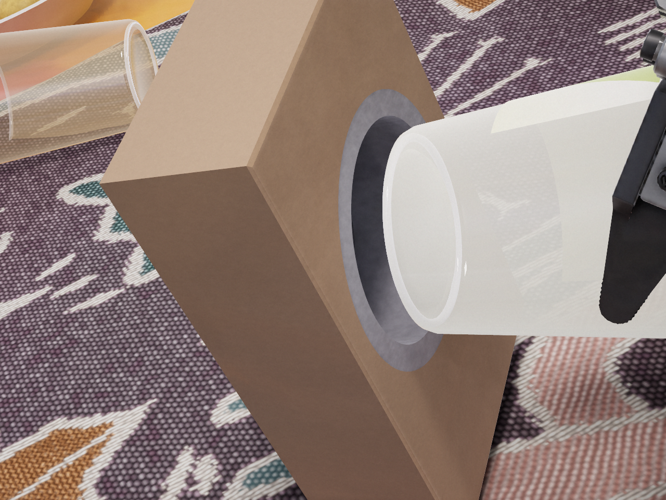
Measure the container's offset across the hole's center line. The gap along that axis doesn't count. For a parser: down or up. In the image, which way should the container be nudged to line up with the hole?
up

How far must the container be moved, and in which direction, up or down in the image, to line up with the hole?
1.5 mm up

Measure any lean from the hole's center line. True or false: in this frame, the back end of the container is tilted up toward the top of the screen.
True

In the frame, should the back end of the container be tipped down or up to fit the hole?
down

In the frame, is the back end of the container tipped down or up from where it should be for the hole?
up

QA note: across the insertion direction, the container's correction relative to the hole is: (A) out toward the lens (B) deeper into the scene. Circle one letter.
A

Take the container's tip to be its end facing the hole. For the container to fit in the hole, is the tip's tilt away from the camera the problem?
No

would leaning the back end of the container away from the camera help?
no
